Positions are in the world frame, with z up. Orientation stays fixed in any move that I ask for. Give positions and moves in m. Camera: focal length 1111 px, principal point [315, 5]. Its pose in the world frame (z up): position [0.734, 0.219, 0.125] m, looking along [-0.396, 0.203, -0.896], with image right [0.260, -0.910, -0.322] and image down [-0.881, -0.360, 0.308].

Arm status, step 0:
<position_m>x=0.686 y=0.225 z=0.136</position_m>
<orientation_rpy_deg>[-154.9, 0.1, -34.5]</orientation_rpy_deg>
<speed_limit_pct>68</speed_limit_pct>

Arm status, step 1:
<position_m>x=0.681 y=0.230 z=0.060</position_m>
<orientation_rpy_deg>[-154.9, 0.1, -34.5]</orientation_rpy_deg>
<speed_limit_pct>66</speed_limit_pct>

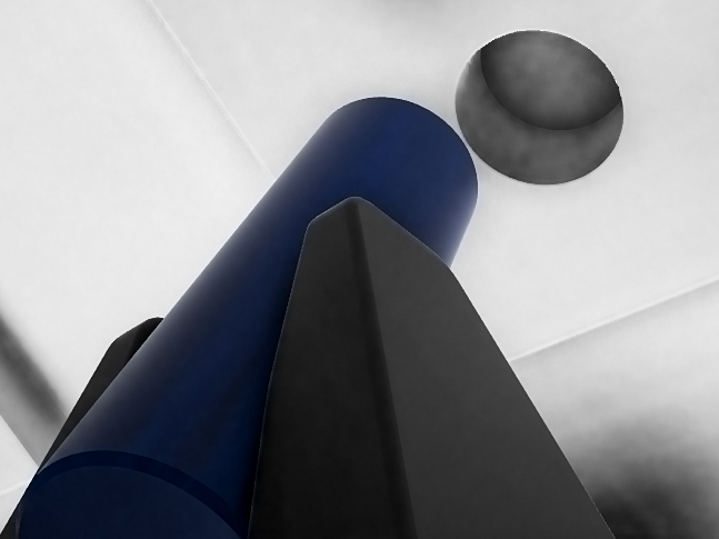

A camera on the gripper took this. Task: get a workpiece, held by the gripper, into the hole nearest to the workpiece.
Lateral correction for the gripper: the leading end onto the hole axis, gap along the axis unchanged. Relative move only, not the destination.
x=0.005 y=-0.010 z=0.000

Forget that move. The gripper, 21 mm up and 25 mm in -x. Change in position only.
x=-0.025 y=0.000 z=0.021
